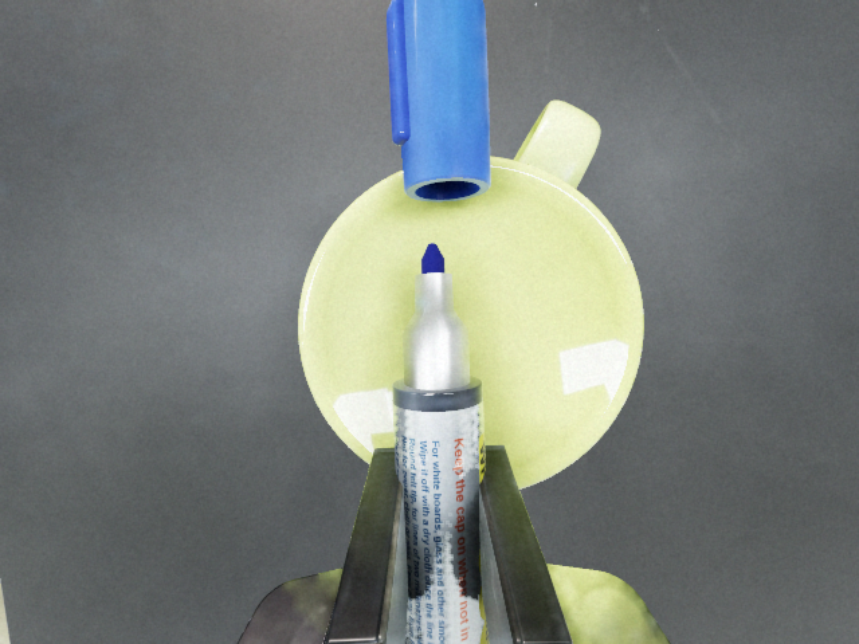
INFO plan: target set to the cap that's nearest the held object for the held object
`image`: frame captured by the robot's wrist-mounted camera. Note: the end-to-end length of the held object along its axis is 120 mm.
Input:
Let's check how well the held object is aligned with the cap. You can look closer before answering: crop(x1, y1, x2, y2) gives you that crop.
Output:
crop(310, 130, 580, 400)
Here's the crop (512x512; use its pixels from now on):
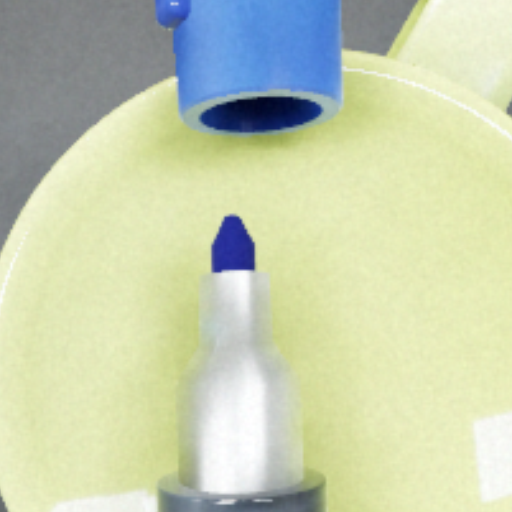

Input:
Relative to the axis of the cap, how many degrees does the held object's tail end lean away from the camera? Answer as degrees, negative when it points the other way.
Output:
-3

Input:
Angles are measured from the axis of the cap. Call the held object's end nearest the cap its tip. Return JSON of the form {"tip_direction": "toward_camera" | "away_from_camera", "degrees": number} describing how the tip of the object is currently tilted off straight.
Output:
{"tip_direction": "away_from_camera", "degrees": 3}

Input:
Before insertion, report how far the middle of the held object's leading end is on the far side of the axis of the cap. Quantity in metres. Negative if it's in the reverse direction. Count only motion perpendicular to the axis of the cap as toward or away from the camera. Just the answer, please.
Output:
-0.0042

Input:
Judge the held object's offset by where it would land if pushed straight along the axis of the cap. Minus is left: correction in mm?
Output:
3.5 mm

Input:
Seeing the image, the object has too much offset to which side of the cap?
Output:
The left

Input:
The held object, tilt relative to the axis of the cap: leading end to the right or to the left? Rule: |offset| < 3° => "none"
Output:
none

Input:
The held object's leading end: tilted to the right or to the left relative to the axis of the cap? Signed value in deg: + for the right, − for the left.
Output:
1

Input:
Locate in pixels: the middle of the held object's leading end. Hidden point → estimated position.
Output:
(231, 213)

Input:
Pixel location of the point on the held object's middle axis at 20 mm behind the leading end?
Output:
(238, 407)

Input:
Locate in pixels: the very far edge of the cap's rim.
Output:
(259, 131)

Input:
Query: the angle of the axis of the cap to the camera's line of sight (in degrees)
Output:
75

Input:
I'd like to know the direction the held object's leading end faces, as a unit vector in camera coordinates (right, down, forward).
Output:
[-0.04, -1.00, -0.04]

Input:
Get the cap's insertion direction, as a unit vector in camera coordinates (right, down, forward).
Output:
[-0.05, -0.99, -0.10]

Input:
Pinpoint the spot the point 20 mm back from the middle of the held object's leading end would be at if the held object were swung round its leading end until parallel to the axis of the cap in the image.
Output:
(241, 405)

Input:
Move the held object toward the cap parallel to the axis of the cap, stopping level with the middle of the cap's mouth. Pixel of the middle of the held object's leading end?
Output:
(226, 106)

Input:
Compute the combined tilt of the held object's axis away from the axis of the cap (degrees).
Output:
3
